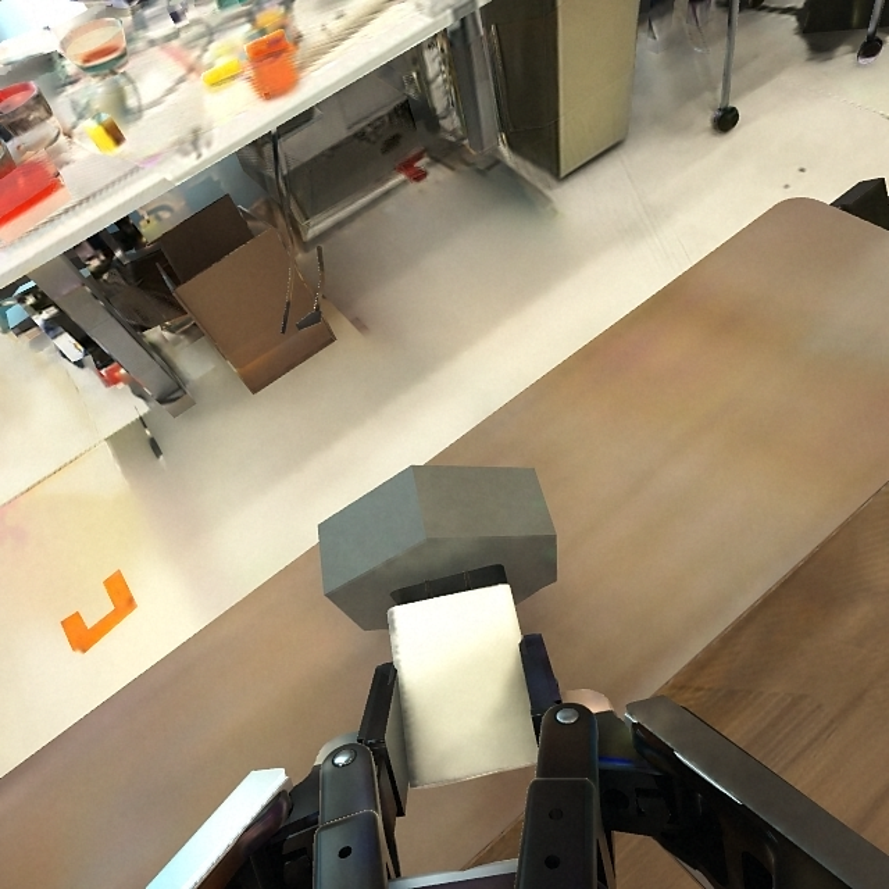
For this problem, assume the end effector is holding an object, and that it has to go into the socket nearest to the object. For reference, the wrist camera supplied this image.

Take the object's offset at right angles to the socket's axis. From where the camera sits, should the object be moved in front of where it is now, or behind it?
behind
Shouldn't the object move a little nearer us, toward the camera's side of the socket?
No
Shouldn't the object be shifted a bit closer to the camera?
No
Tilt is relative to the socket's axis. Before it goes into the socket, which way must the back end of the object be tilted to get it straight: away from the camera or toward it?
The back end must be tilted 3° toward the camera.
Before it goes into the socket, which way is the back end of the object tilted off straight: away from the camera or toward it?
The back end is tilted 3° away from the camera.
